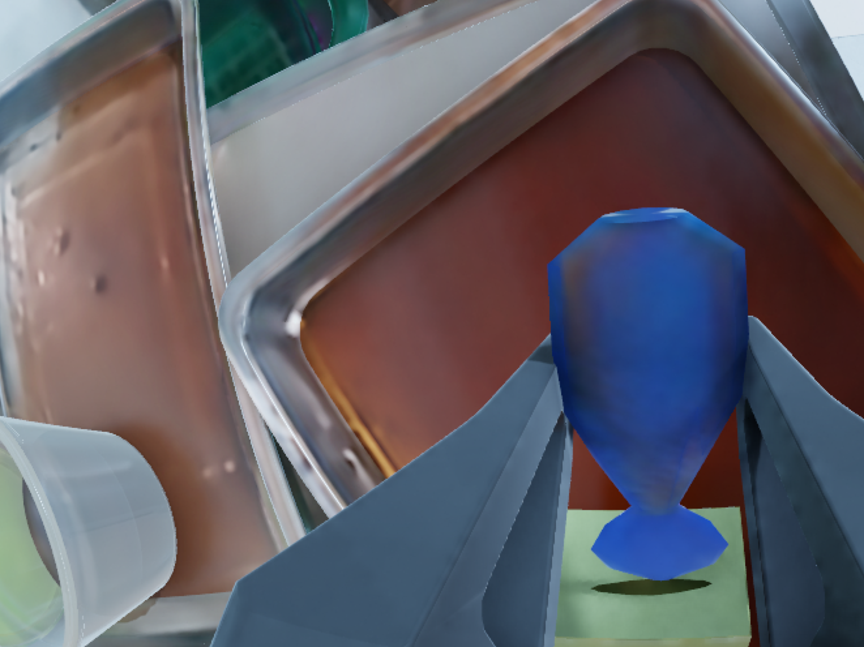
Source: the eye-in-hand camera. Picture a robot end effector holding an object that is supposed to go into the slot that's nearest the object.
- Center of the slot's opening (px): [651, 587]
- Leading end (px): [661, 575]
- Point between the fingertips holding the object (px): [653, 349]
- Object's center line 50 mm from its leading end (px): [657, 493]
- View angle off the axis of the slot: 21 deg
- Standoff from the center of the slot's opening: 16.7 mm
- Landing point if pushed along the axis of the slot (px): [662, 595]
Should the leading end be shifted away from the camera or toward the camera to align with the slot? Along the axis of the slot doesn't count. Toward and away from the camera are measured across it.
Away
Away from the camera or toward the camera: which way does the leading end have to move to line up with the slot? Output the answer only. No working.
Away
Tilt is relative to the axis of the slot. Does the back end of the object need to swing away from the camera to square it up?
Yes
